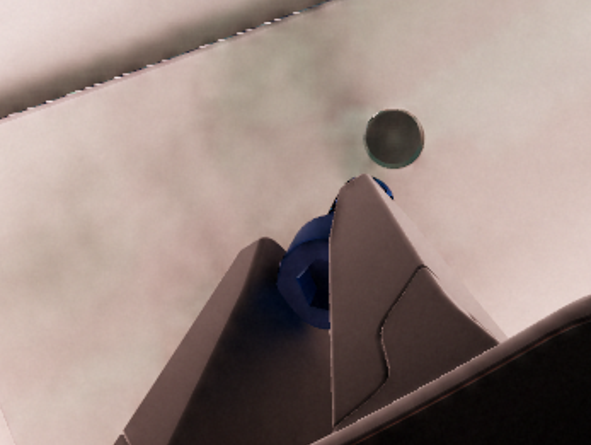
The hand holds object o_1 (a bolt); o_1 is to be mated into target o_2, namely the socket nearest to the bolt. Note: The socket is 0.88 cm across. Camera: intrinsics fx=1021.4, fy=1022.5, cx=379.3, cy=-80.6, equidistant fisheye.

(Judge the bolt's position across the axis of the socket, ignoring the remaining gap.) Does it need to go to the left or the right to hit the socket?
right

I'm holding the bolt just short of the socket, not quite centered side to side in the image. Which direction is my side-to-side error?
Leftward.

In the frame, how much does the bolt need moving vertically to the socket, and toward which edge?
8.9 mm, toward the top edge

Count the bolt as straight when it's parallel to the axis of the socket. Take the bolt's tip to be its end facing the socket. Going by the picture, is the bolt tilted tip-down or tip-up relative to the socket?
tip-up

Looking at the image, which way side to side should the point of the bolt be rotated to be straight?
Left
